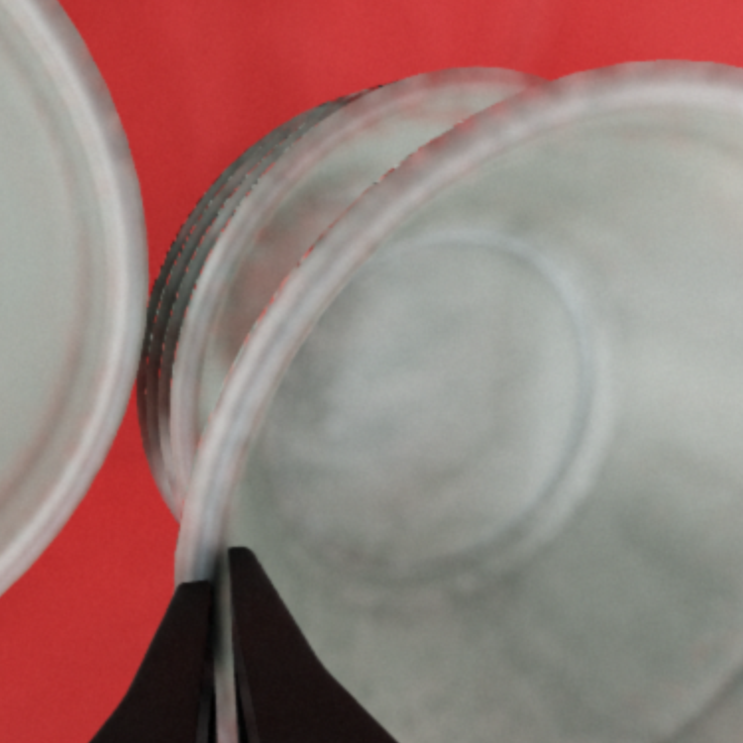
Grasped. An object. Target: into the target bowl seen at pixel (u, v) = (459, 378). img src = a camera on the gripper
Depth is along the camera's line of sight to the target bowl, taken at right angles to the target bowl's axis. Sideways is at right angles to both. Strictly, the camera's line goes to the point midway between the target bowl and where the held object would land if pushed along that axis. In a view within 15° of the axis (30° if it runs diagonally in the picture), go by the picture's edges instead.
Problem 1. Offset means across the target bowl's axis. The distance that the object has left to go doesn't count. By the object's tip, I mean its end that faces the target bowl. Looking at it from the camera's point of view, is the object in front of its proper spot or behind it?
front

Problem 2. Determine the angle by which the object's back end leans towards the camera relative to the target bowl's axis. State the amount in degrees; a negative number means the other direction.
5

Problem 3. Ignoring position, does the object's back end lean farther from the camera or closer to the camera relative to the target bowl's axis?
Closer

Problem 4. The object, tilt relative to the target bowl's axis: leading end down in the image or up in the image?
Up

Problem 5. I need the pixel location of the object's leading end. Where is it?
(434, 408)

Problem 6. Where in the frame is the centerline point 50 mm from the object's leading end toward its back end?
(596, 518)

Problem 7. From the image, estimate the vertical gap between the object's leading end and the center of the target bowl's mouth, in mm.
6.0 mm

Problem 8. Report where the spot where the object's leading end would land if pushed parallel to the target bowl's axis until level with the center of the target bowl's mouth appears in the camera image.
(418, 399)
